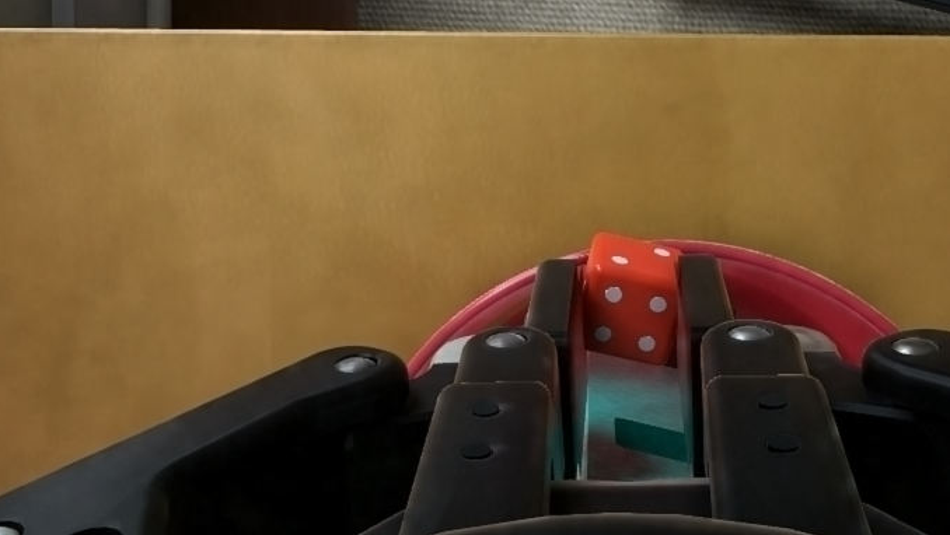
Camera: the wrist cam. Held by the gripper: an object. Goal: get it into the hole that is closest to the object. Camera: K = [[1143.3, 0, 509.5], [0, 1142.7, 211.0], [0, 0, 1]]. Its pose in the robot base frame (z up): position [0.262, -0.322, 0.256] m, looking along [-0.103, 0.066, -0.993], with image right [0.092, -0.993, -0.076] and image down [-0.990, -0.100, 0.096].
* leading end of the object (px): [618, 339]
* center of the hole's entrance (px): [664, 442]
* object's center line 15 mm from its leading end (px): [641, 257]
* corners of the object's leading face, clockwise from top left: [574, 308], [661, 328], [665, 372], [571, 350]
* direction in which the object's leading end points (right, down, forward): [-0.20, 0.91, 0.37]
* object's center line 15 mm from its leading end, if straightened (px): [639, 250]
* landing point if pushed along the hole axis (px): [596, 429]
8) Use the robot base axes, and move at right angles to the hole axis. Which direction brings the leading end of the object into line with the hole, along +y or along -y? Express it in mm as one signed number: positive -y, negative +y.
+11.5
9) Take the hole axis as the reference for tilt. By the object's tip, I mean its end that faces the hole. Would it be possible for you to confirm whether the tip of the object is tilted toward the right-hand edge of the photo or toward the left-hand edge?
It is tilted toward the left-hand edge.
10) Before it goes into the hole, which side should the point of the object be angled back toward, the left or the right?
It should be angled back toward the right.
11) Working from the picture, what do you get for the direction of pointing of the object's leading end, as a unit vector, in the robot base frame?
[-0.95, 0.14, -0.27]
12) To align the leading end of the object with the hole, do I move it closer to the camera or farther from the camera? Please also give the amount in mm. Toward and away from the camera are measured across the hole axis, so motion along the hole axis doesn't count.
farther, 3.3 mm
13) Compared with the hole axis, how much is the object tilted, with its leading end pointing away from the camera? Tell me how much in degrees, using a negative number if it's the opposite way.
+15
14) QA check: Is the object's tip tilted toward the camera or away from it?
The tip is tilted 15° away from the camera.
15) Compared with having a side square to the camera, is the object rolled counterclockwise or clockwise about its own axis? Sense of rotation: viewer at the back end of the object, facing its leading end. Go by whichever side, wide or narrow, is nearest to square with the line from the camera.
counterclockwise
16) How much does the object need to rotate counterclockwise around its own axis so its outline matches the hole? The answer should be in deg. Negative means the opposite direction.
-3
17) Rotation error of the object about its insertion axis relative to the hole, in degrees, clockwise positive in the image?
-3
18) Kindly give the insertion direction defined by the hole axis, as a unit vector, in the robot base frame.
[-0.99, 0.13, 0.00]
